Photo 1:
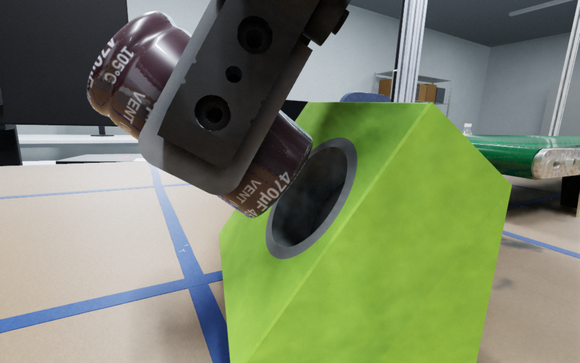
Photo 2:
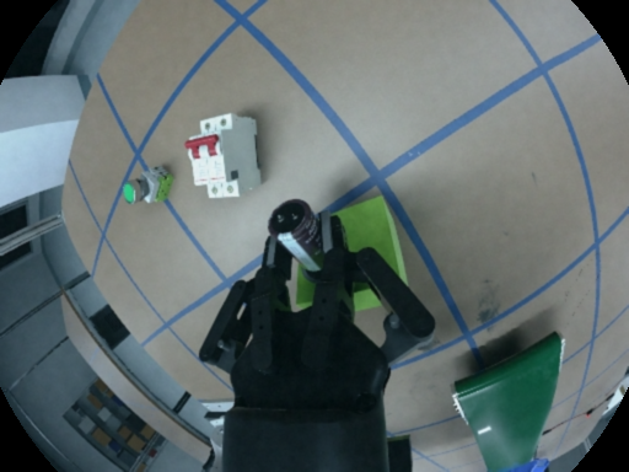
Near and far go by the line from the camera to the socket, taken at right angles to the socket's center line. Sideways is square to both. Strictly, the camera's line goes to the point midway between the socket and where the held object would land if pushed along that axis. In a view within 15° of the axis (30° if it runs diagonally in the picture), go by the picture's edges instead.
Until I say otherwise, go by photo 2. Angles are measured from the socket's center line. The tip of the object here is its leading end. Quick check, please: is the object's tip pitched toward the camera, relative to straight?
No

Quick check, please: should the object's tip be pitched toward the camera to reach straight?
Yes
